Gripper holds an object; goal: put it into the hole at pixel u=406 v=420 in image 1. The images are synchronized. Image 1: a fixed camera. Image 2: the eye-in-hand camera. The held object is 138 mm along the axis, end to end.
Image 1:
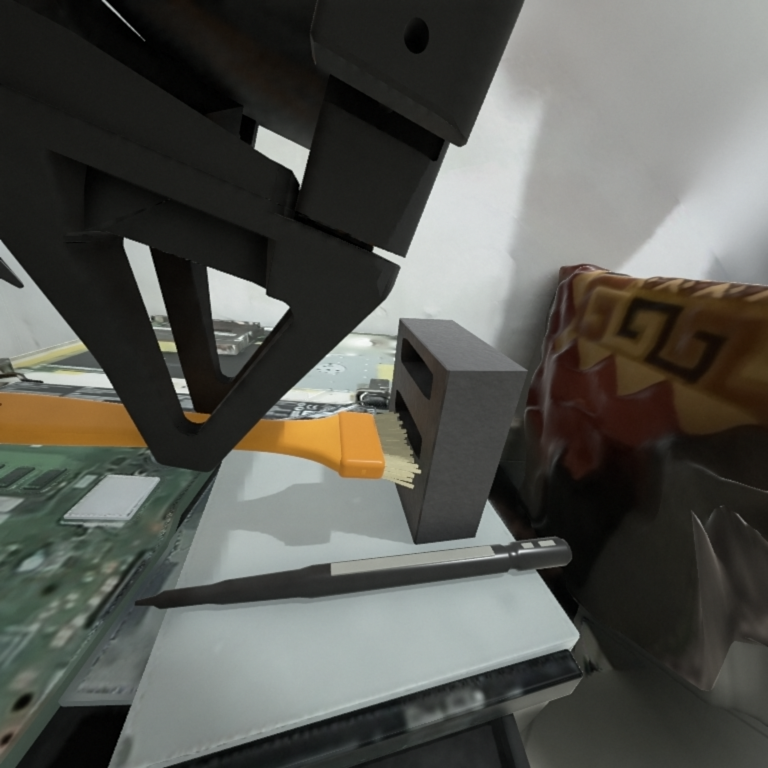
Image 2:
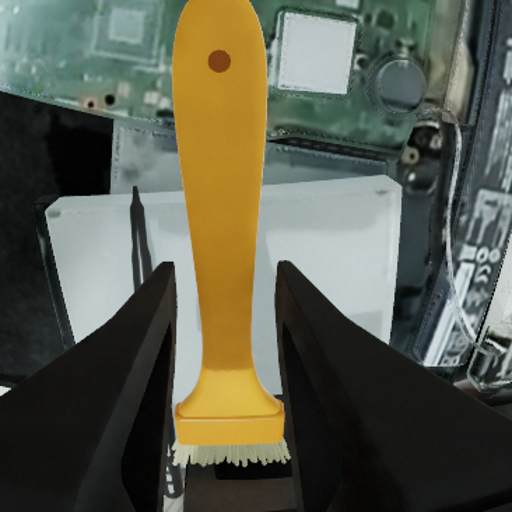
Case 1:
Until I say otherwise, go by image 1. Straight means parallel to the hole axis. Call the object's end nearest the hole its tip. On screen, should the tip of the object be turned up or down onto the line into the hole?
up
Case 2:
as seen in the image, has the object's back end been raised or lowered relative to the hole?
it's been raised.
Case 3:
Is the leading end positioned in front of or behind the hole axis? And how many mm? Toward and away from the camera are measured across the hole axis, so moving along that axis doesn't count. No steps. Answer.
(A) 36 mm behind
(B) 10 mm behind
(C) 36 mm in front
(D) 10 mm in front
D
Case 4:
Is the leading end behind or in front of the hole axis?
In front
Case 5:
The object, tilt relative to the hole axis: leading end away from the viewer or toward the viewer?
Away
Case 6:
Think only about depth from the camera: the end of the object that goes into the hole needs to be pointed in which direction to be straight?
Toward the camera
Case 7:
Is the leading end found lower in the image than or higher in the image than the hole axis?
Lower
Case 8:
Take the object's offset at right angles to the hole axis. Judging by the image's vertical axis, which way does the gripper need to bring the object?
Up
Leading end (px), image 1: (406, 445)
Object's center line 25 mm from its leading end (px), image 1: (340, 440)
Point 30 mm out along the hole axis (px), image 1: (333, 422)
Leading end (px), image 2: (231, 458)
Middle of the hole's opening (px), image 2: (276, 465)
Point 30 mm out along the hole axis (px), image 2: (275, 400)
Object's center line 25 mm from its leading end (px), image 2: (229, 410)
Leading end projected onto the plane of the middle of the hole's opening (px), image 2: (231, 464)
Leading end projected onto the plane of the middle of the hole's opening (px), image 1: (415, 445)
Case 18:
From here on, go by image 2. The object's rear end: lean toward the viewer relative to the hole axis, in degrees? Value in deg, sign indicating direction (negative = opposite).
+7
